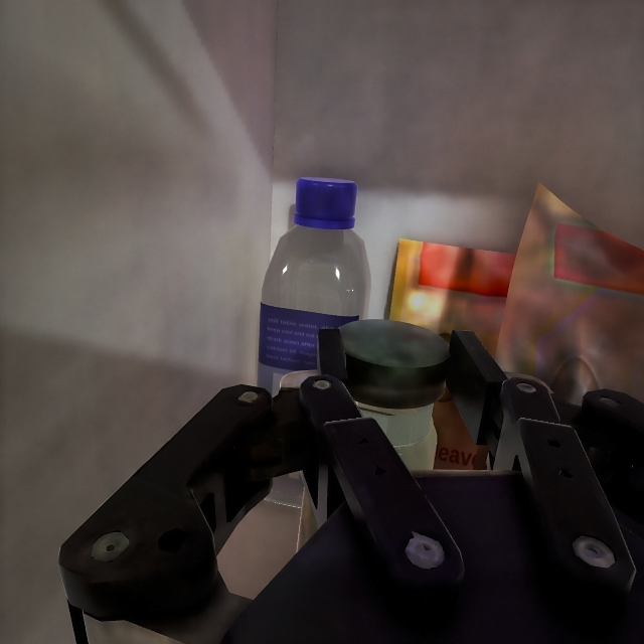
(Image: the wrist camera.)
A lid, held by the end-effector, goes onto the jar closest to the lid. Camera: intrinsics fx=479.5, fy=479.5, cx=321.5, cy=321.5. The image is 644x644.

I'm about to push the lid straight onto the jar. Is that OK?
Not yet. Move the lid 2 mm away from the viewer. Then slide it straight on.
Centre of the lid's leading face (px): (385, 378)
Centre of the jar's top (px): (383, 390)
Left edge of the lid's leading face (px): (326, 369)
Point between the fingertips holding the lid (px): (392, 355)
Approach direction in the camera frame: [-0.07, 0.93, 0.35]
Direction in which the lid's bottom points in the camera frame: [-0.08, 0.94, 0.34]

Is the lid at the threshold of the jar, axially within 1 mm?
No
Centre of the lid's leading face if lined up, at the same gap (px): (385, 376)
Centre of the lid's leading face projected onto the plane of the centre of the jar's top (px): (383, 392)
